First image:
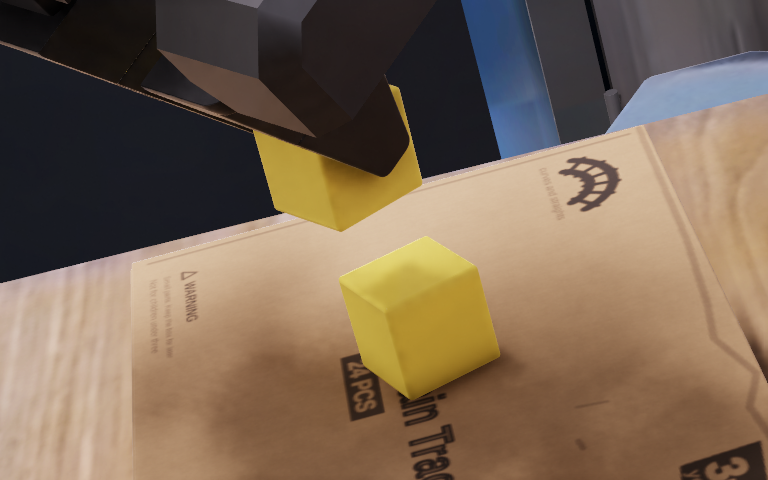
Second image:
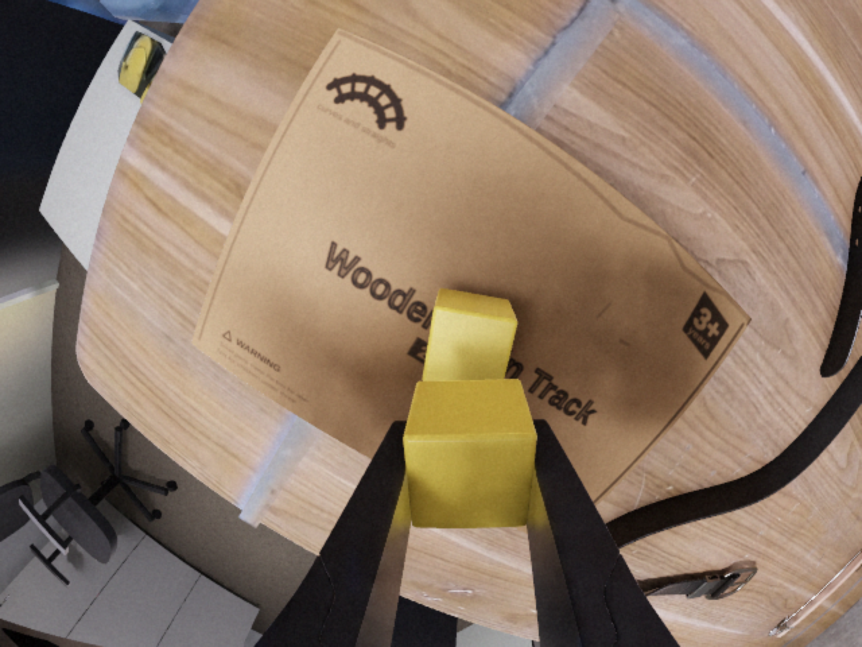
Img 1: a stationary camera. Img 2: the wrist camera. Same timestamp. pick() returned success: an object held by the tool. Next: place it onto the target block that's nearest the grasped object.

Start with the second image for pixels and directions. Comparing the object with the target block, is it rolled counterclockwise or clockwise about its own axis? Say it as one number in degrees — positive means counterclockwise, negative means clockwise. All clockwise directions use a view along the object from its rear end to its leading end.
12

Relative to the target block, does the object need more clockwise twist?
Yes.

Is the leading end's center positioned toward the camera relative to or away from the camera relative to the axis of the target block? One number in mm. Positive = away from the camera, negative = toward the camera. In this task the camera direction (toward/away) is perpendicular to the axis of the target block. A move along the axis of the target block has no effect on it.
9.6

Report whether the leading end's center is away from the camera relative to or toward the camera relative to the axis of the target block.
Away

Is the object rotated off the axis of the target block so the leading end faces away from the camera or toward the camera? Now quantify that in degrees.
1° away

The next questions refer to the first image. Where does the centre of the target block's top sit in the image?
(406, 271)

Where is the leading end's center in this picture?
(349, 198)

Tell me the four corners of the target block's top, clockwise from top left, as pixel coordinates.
(335, 276), (427, 233), (478, 265), (384, 310)

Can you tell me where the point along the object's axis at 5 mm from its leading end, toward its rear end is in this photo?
(344, 179)

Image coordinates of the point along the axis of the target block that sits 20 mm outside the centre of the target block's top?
(385, 196)

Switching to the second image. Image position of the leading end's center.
(468, 423)

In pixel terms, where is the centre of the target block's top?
(468, 352)

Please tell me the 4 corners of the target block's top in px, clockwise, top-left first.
(433, 305), (519, 320), (500, 396), (421, 382)

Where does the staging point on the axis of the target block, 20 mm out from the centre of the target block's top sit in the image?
(469, 382)

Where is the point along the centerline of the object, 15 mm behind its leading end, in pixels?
(469, 458)

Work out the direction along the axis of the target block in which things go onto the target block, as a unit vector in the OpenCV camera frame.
[0.08, -0.31, 0.95]

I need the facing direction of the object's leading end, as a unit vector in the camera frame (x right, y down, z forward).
[0.07, -0.29, 0.95]

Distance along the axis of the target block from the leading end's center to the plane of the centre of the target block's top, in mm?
24.5 mm

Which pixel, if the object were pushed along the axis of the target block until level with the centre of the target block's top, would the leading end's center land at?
(468, 381)

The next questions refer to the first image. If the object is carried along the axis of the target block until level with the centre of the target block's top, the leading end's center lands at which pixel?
(375, 289)

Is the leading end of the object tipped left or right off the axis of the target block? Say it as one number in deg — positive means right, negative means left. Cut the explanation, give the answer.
-1

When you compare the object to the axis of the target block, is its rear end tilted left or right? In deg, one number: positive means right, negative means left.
1

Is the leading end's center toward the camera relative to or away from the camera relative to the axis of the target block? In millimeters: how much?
5.0 mm toward

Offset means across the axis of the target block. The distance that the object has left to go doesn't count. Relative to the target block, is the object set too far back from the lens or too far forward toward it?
Too far forward toward the lens, 5.0 mm.

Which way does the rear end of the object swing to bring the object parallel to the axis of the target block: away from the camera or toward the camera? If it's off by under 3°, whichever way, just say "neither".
neither
